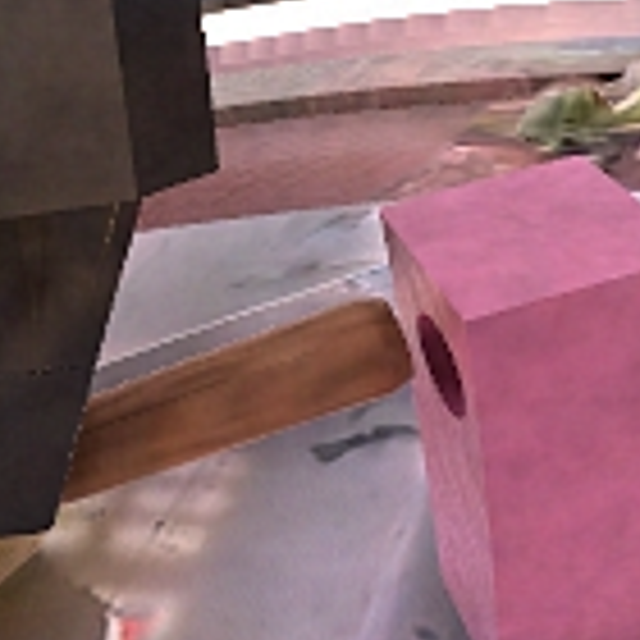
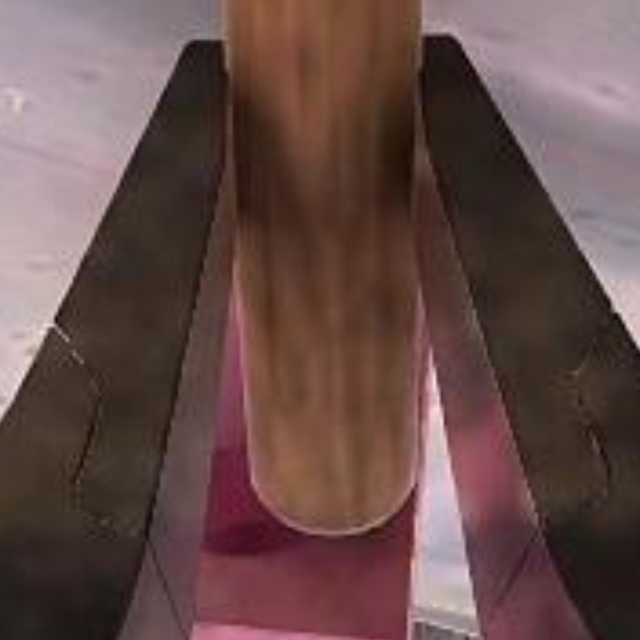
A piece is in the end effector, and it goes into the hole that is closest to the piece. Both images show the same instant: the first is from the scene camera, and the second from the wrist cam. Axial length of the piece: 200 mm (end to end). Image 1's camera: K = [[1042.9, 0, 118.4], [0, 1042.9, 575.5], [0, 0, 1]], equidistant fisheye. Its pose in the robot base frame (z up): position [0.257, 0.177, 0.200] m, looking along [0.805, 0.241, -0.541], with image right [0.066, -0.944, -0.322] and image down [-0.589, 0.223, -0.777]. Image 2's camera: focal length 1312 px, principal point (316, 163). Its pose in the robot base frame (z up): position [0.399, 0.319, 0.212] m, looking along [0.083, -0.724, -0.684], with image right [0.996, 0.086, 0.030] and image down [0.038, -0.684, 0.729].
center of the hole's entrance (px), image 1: (440, 365)
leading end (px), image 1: (402, 335)
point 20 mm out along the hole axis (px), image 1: (321, 401)
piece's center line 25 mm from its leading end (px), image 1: (262, 384)
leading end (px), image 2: (333, 494)
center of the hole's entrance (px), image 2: (246, 498)
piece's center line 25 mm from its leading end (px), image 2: (330, 380)
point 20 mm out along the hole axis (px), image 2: (234, 418)
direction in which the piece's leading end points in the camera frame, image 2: [0.02, 0.72, 0.70]
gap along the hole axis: 2.5 mm
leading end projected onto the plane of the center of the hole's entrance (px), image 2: (334, 503)
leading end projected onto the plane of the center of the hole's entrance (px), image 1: (416, 331)
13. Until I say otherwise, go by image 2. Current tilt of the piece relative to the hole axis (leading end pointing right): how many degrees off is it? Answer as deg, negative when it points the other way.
-1.1
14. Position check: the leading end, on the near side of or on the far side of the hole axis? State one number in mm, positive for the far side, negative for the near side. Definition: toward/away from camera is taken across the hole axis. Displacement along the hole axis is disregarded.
-2.3
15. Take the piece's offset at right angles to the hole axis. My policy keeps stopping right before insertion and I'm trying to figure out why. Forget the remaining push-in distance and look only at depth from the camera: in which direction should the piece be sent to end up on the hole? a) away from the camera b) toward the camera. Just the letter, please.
a
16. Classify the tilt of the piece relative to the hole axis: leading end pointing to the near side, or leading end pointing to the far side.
near side
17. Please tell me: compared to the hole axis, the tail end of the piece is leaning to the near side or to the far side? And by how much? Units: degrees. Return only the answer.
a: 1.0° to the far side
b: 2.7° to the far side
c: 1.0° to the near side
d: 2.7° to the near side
b
